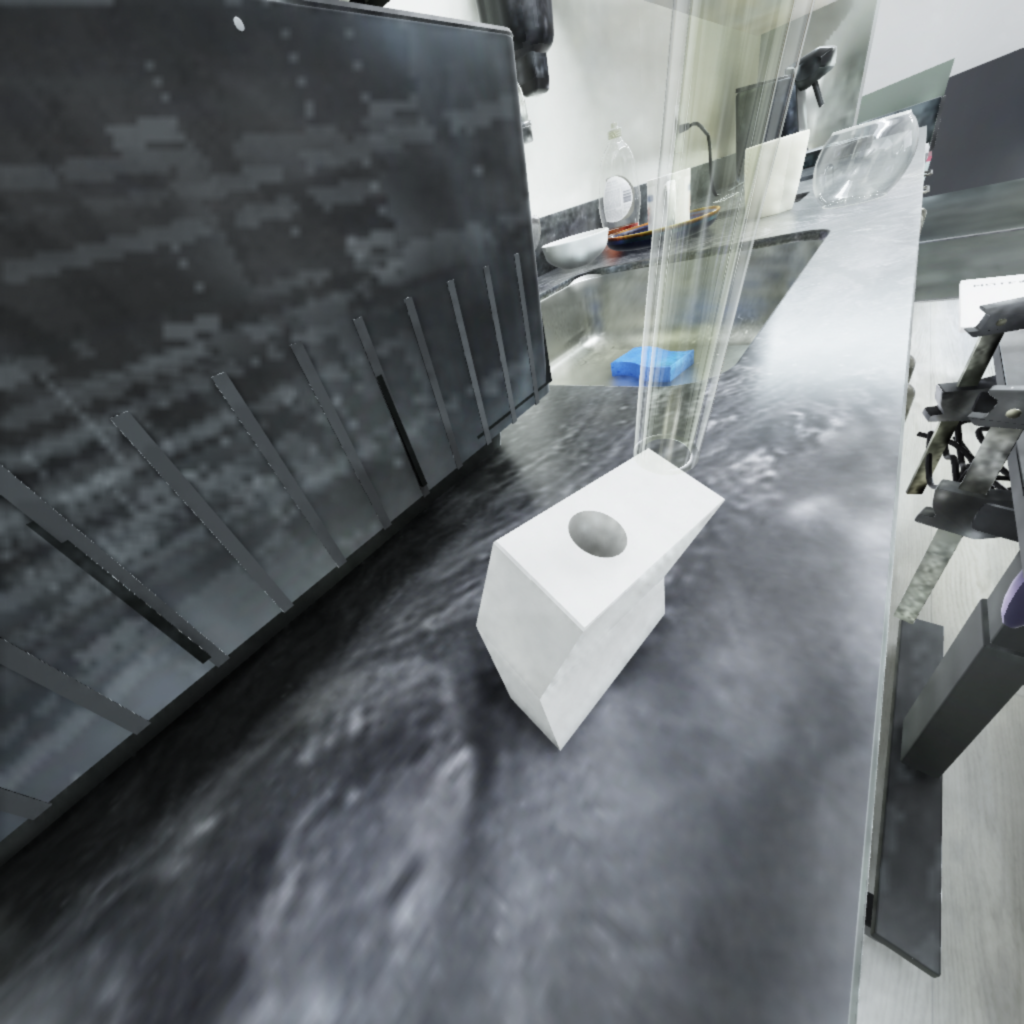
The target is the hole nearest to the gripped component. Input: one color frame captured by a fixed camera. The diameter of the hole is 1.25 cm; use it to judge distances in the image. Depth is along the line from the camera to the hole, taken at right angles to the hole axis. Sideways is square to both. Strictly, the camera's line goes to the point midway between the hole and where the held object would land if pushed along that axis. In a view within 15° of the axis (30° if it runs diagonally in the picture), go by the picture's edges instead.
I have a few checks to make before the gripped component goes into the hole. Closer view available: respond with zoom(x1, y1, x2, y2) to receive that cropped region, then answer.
zoom(480, 210, 880, 610)
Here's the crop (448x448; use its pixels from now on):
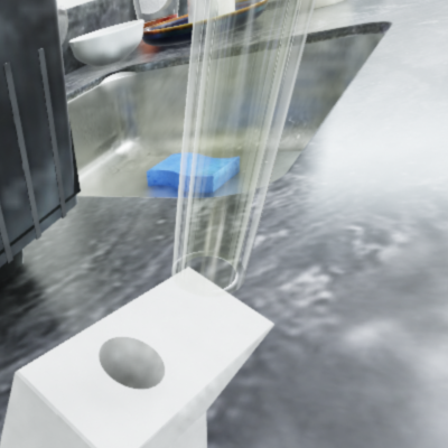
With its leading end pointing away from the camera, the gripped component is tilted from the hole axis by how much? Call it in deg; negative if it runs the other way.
11
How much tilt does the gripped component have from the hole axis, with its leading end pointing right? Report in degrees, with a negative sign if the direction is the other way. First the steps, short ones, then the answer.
Leading end at (207, 273)
20 mm back along its center line: (230, 138)
If it were straight, that would be at (285, 137)
The difference has a component of 48.0 px left
At about 9.13 px/mm, that's 48.0 / 9.13 = 5.3 mm
Its tail end leans asin(5.3 / 20) = 15° that way, so its leading end points right
So: 15
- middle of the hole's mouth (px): (131, 361)
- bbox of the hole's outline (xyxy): [99, 336, 165, 389]
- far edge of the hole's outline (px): (143, 341)
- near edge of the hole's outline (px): (119, 383)
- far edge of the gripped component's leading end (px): (216, 252)
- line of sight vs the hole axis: 45°
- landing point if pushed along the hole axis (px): (153, 369)
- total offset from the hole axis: 4.1 mm
